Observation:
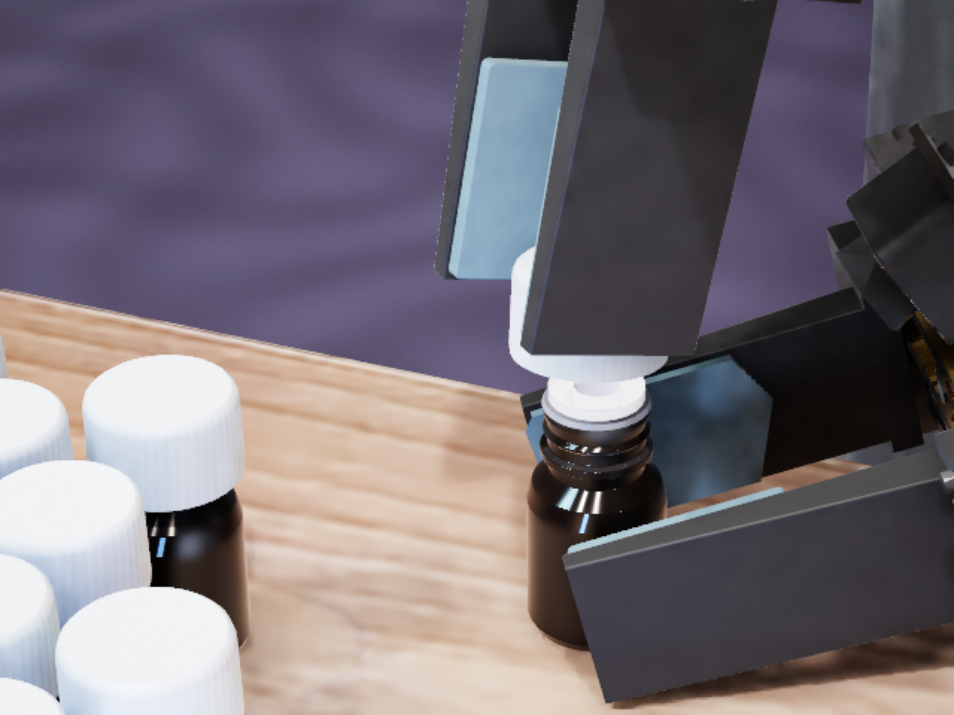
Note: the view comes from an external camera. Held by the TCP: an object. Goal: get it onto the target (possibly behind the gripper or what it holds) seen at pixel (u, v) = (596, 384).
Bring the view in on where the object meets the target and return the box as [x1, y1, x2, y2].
[460, 280, 690, 510]
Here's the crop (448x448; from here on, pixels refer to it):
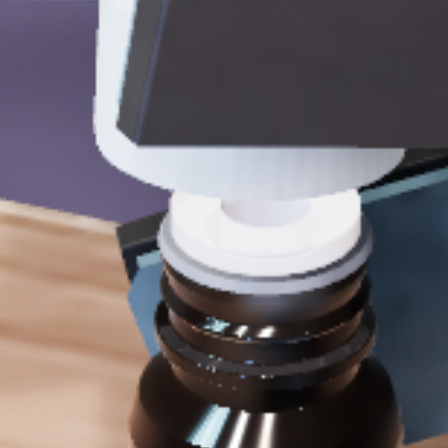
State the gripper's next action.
Swing the object's tail end 7° toward the viewer, pivoting on its lower end. Move the object 3 mm away from the viewer. Then slide it straight on.
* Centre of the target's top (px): (265, 203)
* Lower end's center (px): (250, 139)
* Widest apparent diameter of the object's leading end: 312 px
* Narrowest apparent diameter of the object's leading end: 120 px
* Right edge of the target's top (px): (362, 204)
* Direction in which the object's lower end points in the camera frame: [-0.02, 0.92, 0.39]
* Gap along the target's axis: 9 mm
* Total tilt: 7°
